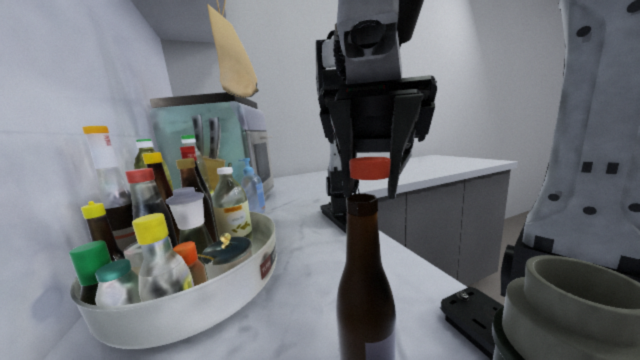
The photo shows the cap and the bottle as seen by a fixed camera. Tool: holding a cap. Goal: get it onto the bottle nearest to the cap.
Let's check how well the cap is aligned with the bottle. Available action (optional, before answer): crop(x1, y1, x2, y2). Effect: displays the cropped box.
crop(320, 130, 420, 230)
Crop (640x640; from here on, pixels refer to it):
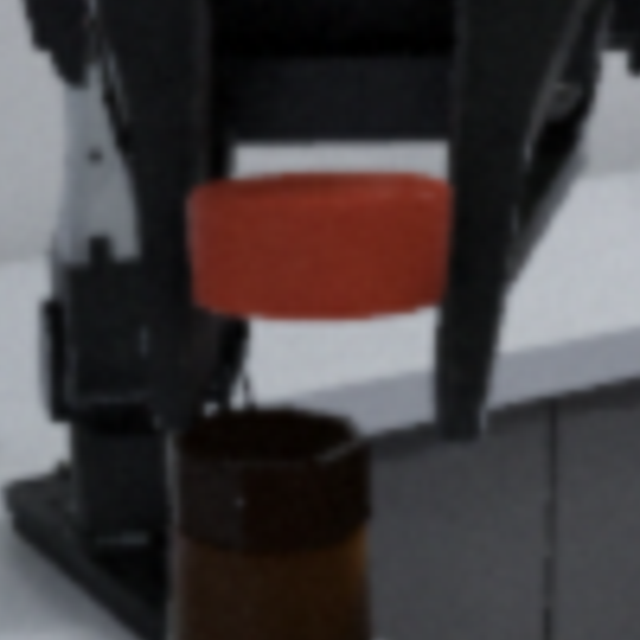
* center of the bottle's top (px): (264, 434)
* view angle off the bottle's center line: 72°
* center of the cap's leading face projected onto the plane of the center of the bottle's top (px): (320, 434)
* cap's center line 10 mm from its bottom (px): (316, 216)
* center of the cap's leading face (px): (316, 299)
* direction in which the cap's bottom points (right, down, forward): [0.06, 0.98, 0.19]
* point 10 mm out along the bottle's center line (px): (262, 357)
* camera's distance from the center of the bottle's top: 17.0 cm

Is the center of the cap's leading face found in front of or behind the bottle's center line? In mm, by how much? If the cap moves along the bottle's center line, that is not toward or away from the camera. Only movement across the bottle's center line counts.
Hard to tell from this view: somewhere between 8.0 mm in front and 3.0 mm behind. A closer look or another angle would help.

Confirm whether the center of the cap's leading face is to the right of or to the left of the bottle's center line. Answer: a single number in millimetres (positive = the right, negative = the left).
6.8

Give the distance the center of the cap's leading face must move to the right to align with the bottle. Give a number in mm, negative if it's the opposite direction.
-6.8
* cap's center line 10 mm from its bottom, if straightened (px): (314, 217)
